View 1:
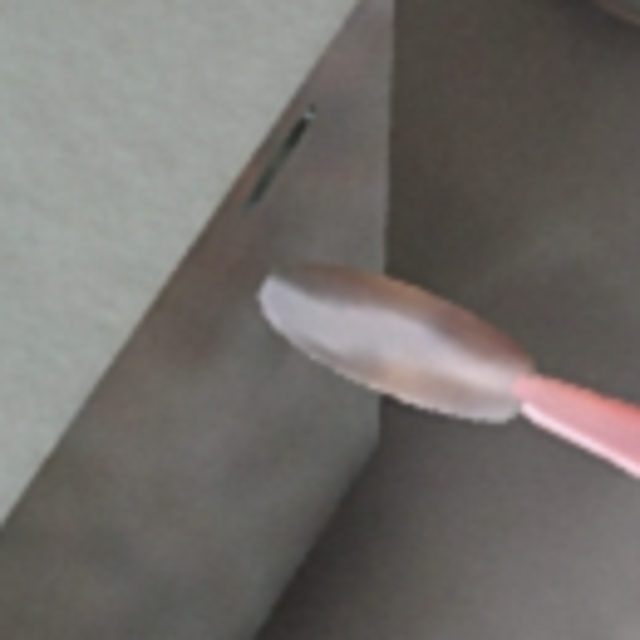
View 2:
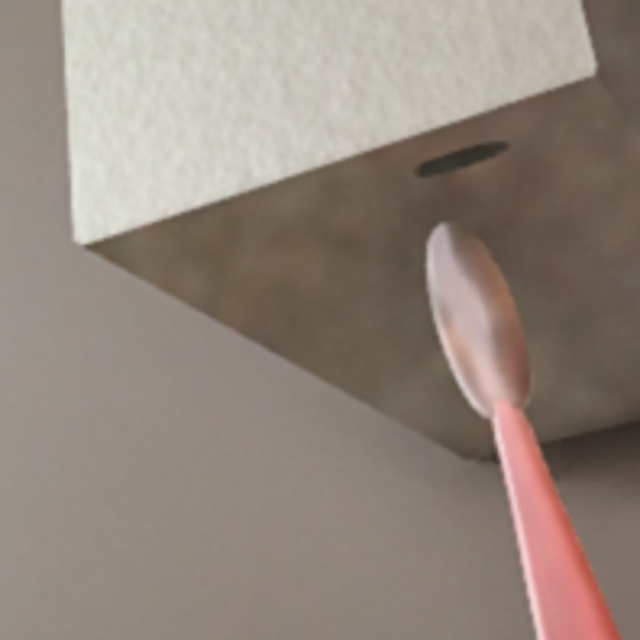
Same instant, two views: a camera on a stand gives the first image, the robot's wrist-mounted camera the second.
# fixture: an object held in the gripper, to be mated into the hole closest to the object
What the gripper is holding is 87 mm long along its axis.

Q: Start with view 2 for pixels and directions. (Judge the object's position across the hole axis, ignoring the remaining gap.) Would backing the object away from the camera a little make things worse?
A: Yes

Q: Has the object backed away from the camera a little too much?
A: Yes

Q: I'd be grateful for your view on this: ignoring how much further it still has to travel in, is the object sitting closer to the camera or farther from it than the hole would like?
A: farther

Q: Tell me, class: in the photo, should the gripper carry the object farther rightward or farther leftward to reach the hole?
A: It should carry it farther rightward.

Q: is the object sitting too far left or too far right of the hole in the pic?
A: too far left

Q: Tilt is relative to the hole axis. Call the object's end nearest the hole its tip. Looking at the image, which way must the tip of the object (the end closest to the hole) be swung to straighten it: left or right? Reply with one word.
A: right

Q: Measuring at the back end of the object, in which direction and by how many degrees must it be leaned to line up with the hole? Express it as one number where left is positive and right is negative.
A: +7°
